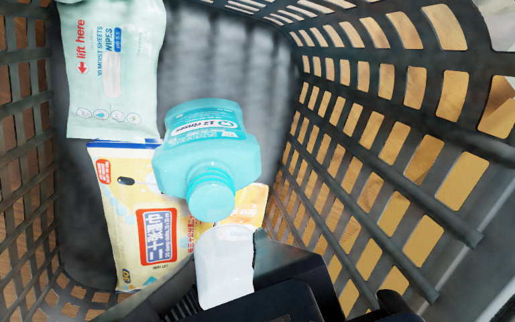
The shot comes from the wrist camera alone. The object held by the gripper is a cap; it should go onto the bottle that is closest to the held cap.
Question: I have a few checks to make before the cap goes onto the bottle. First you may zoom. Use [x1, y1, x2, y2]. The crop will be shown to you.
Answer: [100, 90, 300, 290]
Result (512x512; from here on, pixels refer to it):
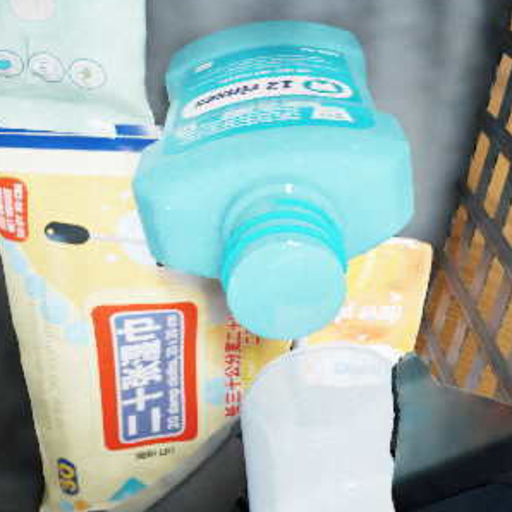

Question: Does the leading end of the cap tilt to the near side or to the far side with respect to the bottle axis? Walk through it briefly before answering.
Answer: Leading end at (321, 386)
20 mm back along its center line: (336, 473)
If it were straight, that would be at (330, 460)
The difference has a component of 16.1 px to the far side
At about 3.71 px/mm, that's 16.1 / 3.71 = 4.3 mm
Its rear end leans asin(4.3 / 20) = 12° that way, so its leading end points to the near side
Answer: near side

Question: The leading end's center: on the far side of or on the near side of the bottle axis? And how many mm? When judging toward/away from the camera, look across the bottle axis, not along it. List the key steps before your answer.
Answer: Leading end at (321, 386), bottle at (288, 295)
Gap along the axis ≈ 13.6 mm
Pushed straight on, it lands at (315, 345)
Its miss has a component of 53.7 px to the far side
Scale that way ≈ 3.57 px/mm
Offset = 53.7 / 3.57 = 15.0 mm
Answer: 15.0 mm to the far side
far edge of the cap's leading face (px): (324, 425)
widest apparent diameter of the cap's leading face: 142 px
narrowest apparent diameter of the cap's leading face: 82 px
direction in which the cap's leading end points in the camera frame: [-0.24, -0.62, 0.75]
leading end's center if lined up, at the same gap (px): (291, 334)
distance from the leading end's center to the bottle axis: 15.8 mm
